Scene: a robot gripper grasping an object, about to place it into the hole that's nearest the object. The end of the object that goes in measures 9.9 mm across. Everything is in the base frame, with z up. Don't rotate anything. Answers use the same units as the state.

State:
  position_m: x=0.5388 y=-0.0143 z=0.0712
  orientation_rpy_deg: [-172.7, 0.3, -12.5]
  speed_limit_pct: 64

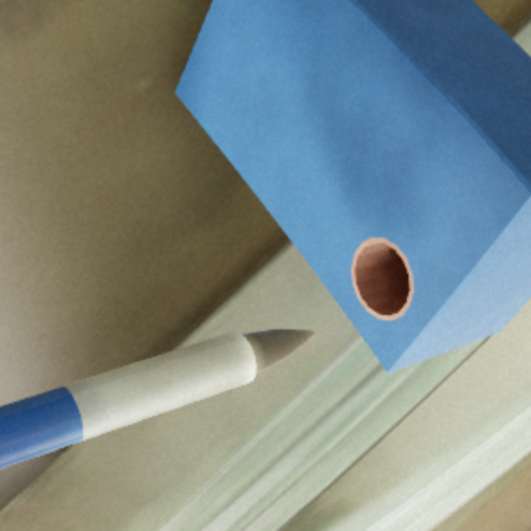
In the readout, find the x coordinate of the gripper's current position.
0.5388

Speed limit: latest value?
64%
